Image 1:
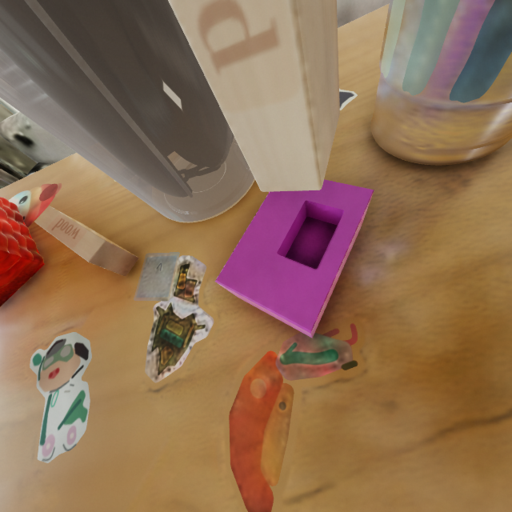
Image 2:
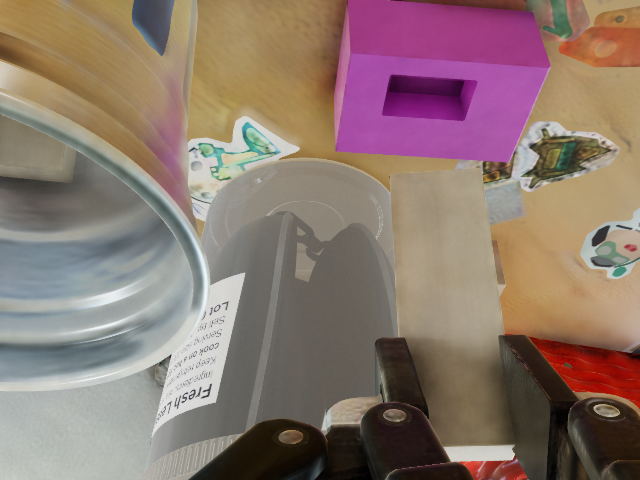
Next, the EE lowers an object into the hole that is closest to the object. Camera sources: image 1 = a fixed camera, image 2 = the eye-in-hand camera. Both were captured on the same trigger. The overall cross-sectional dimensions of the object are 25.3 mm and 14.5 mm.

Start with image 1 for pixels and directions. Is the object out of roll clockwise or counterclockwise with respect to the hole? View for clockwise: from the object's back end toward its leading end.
counterclockwise

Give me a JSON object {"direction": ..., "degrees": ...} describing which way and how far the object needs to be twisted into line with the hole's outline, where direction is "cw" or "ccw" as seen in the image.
{"direction": "cw", "degrees": 12}

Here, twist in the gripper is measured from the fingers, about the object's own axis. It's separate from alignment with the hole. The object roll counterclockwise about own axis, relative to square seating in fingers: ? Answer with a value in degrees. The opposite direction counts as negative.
7

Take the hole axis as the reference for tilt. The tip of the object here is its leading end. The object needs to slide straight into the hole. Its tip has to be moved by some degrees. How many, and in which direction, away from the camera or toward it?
3 degrees, away from the camera.

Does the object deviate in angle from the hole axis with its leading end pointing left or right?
right

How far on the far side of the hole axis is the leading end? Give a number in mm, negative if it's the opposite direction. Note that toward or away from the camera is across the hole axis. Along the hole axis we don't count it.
2.2

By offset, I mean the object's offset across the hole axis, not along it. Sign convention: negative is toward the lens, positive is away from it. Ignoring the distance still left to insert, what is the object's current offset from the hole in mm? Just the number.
2.2

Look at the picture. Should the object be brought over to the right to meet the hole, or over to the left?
right

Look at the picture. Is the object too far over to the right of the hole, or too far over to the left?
left
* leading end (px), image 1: (301, 152)
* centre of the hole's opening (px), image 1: (310, 232)
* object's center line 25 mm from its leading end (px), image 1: (270, 9)
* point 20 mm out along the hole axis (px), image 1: (308, 199)
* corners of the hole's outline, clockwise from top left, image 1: (305, 200), (344, 210), (316, 269), (276, 253)
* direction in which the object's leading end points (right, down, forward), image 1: [0.36, 0.45, 0.82]
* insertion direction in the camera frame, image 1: [0.26, 0.41, 0.88]
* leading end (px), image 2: (434, 185)
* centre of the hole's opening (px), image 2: (428, 98)
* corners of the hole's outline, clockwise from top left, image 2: (390, 74), (478, 80), (464, 121), (381, 115)
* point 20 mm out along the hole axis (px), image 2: (435, 142)
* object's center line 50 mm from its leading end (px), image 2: (450, 349)
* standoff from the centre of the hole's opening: 35.3 mm
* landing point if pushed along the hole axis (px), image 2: (422, 103)
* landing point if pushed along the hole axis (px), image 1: (307, 227)

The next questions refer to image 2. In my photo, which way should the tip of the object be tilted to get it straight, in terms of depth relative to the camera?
Away from the camera
